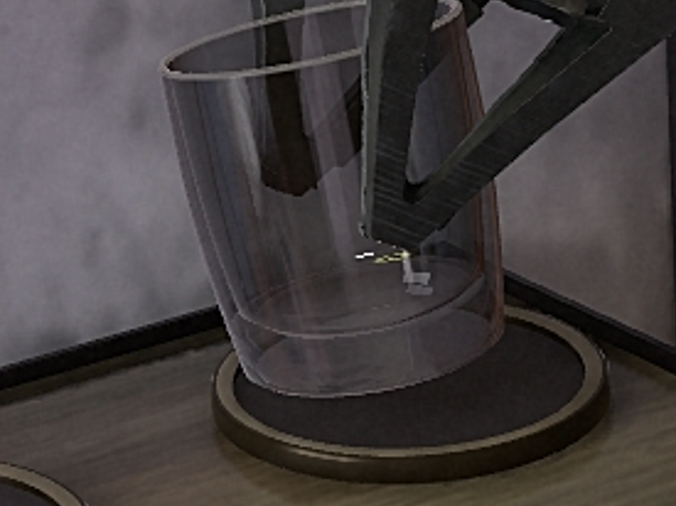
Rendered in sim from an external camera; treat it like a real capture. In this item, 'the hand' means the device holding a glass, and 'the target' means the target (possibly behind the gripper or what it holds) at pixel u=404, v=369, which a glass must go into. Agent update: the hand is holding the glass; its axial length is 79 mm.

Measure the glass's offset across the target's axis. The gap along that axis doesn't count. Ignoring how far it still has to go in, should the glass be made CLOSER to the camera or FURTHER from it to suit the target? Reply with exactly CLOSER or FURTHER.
FURTHER
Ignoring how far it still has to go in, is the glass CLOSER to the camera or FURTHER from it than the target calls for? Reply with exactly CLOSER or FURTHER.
CLOSER
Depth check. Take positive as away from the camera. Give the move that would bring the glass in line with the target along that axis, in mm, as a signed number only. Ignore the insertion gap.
+2
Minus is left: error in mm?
-7 mm
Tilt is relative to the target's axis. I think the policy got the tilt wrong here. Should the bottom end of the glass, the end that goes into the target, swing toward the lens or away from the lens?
away
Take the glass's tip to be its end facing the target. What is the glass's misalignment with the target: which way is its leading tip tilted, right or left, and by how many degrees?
Right, 7 degrees
